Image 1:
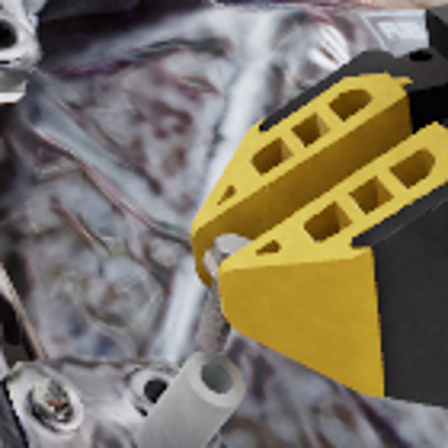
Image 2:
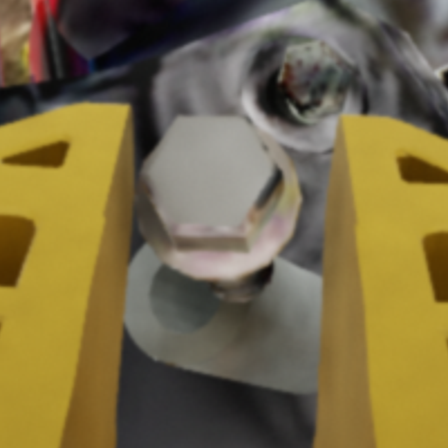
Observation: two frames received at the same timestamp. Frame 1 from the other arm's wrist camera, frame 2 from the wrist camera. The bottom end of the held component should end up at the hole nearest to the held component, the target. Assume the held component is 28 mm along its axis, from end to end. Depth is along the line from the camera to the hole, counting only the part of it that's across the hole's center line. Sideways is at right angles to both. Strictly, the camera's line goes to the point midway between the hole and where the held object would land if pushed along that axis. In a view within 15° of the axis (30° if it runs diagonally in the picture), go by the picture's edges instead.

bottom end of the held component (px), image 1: (209, 347)
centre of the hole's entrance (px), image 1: (216, 378)
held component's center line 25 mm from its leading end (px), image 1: (237, 254)
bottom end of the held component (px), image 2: (238, 270)
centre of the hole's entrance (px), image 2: (184, 293)
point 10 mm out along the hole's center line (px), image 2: (135, 275)
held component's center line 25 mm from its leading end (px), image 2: (215, 186)
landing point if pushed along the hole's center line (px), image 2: (246, 273)
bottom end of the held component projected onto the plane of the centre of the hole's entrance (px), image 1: (205, 351)
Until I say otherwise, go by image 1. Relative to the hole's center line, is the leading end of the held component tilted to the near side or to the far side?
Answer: near side
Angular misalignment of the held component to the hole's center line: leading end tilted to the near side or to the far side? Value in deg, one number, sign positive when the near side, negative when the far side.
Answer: +14
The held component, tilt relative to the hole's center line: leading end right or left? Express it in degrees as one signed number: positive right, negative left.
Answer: +16
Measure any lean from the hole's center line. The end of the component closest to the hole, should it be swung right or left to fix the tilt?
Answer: It should be swung left.
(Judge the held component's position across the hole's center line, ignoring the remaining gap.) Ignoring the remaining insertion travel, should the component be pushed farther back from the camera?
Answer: No.
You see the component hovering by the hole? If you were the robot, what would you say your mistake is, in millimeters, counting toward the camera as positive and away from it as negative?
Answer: -4 mm
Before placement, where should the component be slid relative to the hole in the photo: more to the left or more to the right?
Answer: It should be slid more to the right.
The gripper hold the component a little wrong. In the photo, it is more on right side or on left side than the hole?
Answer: Left side
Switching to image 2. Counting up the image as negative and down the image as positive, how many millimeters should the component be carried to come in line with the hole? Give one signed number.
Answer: +4 mm
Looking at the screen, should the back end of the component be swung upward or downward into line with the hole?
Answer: downward
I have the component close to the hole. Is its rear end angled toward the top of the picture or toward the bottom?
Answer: Top
